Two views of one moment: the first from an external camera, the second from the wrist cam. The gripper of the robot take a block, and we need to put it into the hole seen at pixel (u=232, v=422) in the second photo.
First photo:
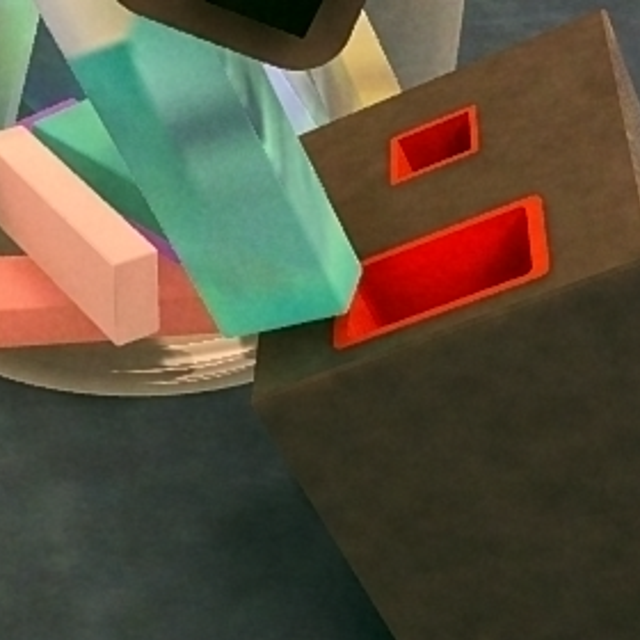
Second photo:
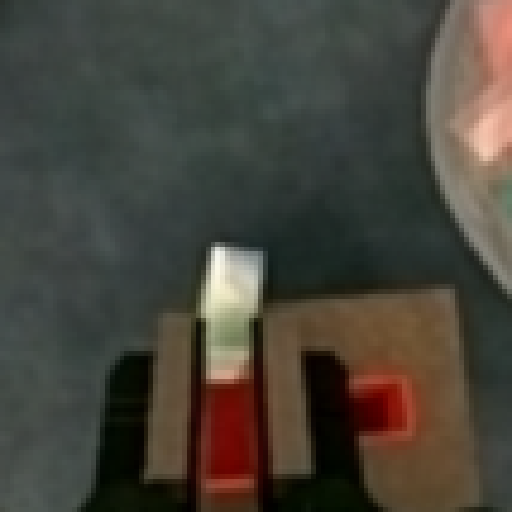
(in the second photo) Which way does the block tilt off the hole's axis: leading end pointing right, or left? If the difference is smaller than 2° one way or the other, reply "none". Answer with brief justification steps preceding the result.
Leading end at (217, 337)
30 mm back along its center line: (228, 310)
If it were straight, that would be at (224, 306)
The difference has a component of 3.9 px right
At about 6.55 px/mm, that's 3.9 / 6.55 = 0.6 mm
Its rear end leans asin(0.6 / 30) = 1° that way, so its leading end points left
So: none
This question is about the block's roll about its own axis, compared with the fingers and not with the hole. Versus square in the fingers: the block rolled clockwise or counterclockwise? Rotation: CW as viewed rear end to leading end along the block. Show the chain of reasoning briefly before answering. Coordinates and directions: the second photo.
Across its leading end, its midline runs from (196, 335) to (238, 340)
Square in the fingers, that would run from (196, 337) to (238, 338)
So it's rolled about 7° clockwise
So: Clockwise
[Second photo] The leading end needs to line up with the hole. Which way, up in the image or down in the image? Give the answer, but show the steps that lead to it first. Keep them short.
Leading end at (217, 337), hole at (232, 422)
Gap along the axis ≈ 2.9 mm
Pushed straight in, it lands at (216, 340)
Its miss has a component of 81.5 px up in the image
Scale that way ≈ 5.62 px/mm
Offset = 81.5 / 5.62 = 14.5 mm
So: Down
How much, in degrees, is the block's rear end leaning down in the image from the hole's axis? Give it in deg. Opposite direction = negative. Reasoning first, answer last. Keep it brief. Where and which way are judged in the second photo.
Leading end at (217, 337)
30 mm back along its center line: (228, 310)
If it were straight, that would be at (224, 306)
The difference has a component of 3.8 px down in the image
At about 6.39 px/mm, that's 3.8 / 6.39 = 0.6 mm
Its rear end leans asin(0.6 / 30) = 1° that way, so its leading end points up in the image
So: 1
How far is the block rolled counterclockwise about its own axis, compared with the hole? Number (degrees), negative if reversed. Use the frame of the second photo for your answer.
-12
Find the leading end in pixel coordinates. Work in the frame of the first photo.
(294, 306)
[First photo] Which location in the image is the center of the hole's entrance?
(437, 271)
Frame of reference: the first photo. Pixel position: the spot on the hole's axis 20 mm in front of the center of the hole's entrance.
(357, 107)
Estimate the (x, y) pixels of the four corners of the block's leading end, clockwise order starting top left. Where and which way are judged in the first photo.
(243, 298), (364, 270), (348, 314), (224, 342)
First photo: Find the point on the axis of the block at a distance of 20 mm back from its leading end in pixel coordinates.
(208, 144)
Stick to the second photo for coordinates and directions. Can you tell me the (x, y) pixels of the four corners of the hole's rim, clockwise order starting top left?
(191, 370), (262, 364), (274, 474), (202, 481)
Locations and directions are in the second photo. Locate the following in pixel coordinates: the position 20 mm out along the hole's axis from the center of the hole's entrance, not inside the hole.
(238, 409)
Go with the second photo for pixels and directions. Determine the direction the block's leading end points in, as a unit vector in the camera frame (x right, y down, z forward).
[-0.09, 0.13, 0.99]
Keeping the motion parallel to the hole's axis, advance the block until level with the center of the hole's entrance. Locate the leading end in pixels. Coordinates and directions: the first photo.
(306, 327)
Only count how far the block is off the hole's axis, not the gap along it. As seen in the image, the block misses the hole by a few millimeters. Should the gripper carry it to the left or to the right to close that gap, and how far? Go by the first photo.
To the right, 14.5 mm
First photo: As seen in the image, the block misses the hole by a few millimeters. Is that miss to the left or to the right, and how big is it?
To the left, 14.5 mm
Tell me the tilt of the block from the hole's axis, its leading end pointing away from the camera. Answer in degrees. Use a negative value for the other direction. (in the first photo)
-1
